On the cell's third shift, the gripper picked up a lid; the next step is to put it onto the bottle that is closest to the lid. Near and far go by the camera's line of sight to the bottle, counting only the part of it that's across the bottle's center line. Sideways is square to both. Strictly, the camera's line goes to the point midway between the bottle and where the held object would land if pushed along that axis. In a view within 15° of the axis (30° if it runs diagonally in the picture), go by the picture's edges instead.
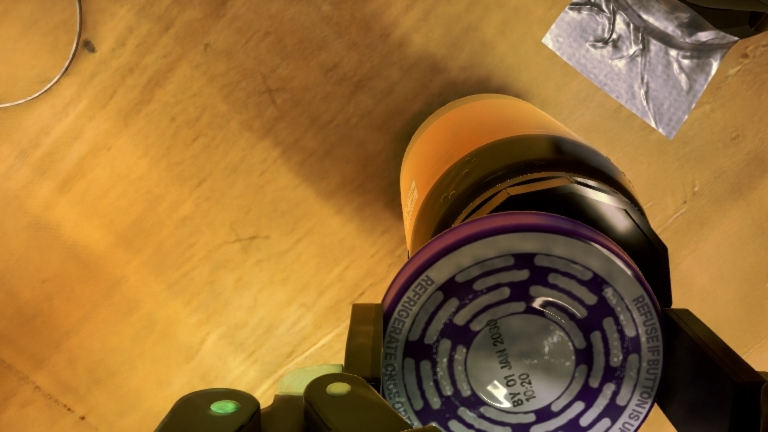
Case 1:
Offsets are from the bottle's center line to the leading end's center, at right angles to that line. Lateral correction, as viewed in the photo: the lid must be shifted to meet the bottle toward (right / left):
Right

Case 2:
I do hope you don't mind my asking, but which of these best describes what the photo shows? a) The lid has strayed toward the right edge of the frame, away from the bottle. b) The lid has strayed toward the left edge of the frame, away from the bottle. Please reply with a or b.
b

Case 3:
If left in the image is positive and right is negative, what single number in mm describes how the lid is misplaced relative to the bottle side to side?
+14.6 mm
